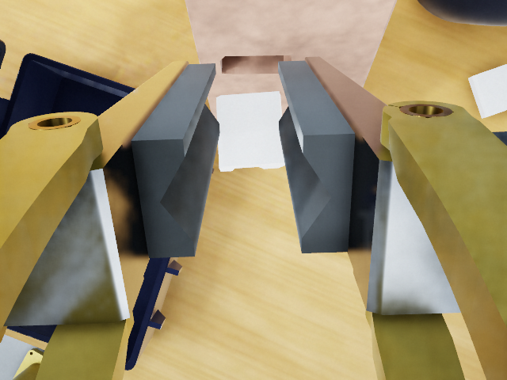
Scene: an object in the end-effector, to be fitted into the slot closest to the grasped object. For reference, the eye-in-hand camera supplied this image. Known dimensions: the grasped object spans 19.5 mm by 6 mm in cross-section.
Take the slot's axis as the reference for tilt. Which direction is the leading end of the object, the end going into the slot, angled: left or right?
left

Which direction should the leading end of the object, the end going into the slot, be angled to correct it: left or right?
right

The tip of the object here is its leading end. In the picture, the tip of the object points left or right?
left

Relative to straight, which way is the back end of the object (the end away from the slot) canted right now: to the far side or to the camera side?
Far side

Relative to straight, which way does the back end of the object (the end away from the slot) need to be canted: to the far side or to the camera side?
Camera side

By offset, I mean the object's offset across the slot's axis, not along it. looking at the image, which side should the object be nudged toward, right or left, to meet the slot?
right

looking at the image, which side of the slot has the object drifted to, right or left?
left

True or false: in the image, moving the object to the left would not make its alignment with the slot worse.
False

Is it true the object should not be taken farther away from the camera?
No

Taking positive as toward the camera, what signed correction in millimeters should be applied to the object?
-10.6 mm
